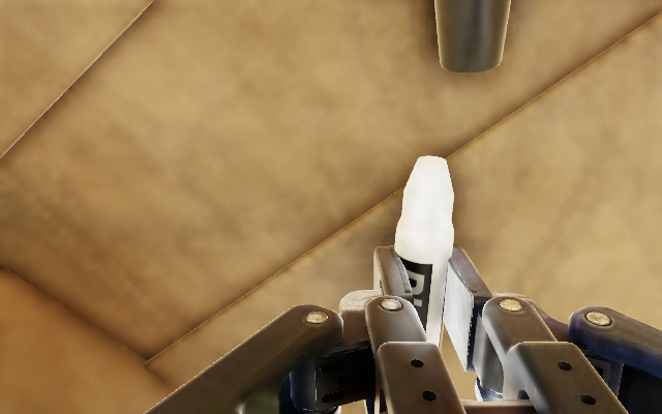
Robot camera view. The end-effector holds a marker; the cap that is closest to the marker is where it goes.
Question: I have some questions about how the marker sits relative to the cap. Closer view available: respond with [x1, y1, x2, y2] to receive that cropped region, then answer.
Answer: [260, 0, 570, 310]
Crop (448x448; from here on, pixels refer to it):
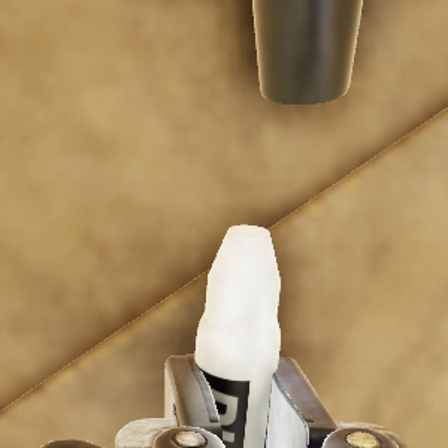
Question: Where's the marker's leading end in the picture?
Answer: (248, 231)
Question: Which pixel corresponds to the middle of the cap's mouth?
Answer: (304, 89)
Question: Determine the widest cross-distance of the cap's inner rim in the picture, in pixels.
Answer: 85
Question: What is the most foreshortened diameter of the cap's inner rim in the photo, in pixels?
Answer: 26
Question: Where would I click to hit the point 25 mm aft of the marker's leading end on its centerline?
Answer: (237, 345)
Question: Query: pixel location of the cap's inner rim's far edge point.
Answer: (303, 77)
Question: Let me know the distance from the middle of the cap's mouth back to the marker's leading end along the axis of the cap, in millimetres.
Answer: 26.1
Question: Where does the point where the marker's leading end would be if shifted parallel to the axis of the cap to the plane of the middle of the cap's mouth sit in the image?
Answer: (247, 100)
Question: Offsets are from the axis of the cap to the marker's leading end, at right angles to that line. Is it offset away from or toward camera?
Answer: Toward
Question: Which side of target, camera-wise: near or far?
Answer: Near.
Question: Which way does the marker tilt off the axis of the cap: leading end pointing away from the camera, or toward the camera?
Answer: away
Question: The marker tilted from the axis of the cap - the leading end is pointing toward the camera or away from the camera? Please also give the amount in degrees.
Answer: 10.4 degrees away
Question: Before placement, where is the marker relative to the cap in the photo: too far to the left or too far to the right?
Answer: It's too far to the left.
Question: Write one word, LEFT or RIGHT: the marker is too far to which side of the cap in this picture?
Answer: LEFT
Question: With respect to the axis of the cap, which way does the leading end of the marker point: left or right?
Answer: right
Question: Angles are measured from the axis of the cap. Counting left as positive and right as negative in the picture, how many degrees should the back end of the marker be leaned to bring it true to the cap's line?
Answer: -5.4°
